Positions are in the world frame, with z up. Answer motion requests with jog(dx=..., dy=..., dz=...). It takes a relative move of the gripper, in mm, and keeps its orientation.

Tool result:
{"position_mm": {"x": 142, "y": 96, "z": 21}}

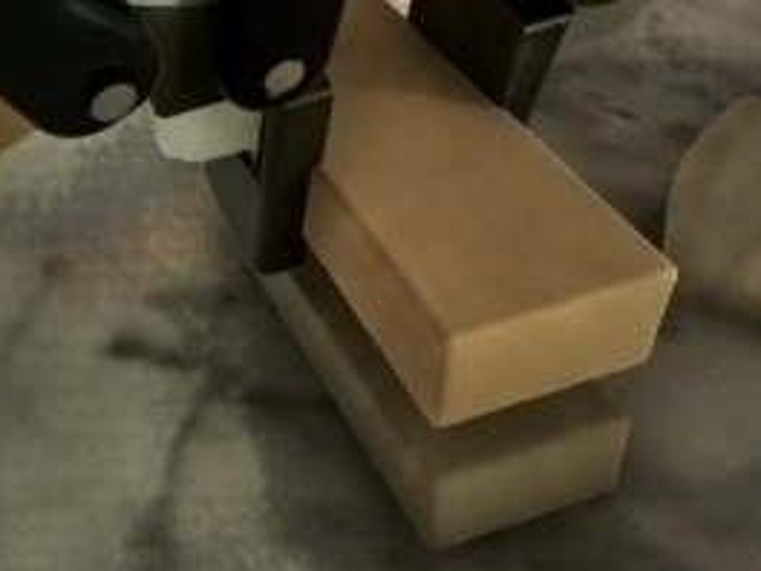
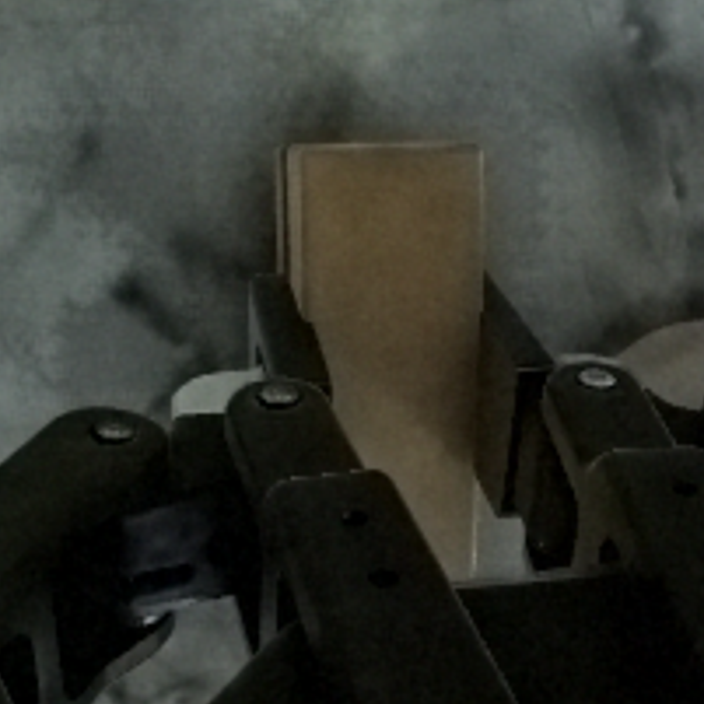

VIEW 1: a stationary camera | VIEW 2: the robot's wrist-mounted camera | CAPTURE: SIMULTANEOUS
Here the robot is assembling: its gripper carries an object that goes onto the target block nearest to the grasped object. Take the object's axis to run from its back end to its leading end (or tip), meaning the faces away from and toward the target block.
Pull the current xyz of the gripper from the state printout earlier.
{"x": 142, "y": 96, "z": 21}
